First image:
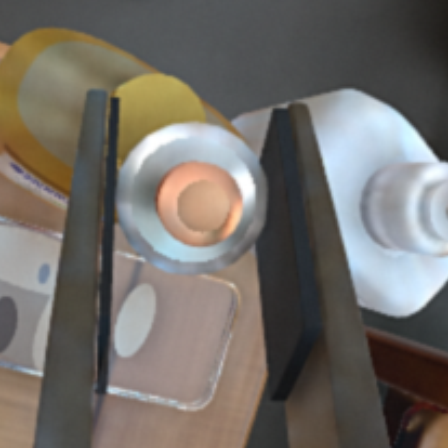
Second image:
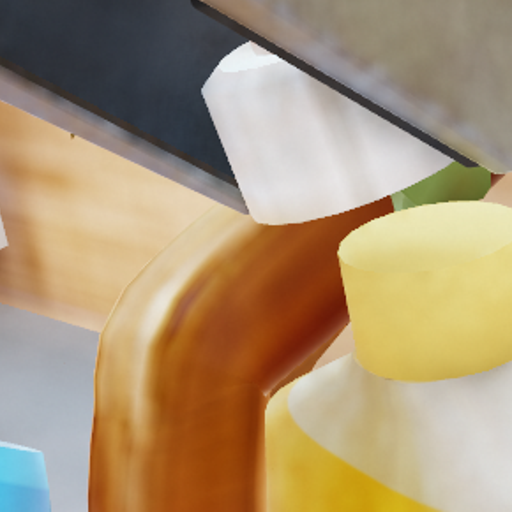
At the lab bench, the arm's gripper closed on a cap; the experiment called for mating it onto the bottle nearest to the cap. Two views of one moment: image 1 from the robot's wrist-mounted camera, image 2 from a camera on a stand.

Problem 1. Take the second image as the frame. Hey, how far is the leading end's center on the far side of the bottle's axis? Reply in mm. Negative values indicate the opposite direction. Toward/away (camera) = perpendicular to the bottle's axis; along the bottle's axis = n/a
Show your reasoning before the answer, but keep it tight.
The second image: leading end at [366, 170], bottle at [430, 236]
The first image: leading end at [185, 194], bottle at [156, 125]
Let g be the gap along the axis, d the offset away from the second image's camera, and s the offset to the right in the second image
s ≈ -6.6 mm
In the second image it looks 9.4 mm out along the axis: 0.94 g + 0.34 d = 9.4
In the first image it looks 16.4 mm across the axis (down is positive): -0.96 d - 0.29 s = 16.4
Solving: g = 15.5 mm, d = -15.1 mm
Answer: -15.1
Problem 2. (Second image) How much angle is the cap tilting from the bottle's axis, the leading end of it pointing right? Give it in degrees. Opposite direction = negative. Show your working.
Leading end at [366, 170]
10 mm back along its center line: [338, 97]
If it were straight, that would be at [353, 95]
The difference has a component of 14.9 px left
At about 8.07 px/mm, that's 14.9 / 8.07 = 1.8 mm
Its back end leans asin(1.8 / 10) = 10° that way, so its leading end points right
Answer: 10
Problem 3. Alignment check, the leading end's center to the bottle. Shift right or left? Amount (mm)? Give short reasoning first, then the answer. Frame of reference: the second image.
Leading end at [366, 170], bottle at [430, 236]
Gap along the axis ≈ 15.6 mm
Pushed straight on, it lands at [388, 285]
Its miss has a component of 51.0 px left
Scale that way ≈ 7.74 px/mm
Offset = 51.0 / 7.74 = 6.6 mm
Answer: 6.6 mm right
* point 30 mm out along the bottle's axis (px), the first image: [192, 115]
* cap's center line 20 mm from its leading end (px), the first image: [194, 200]
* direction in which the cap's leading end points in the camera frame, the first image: [-0.09, -0.09, 0.99]
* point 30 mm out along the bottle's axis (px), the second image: [392, 20]
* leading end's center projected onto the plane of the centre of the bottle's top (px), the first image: [167, 193]
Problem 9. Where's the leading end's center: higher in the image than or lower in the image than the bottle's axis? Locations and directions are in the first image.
lower
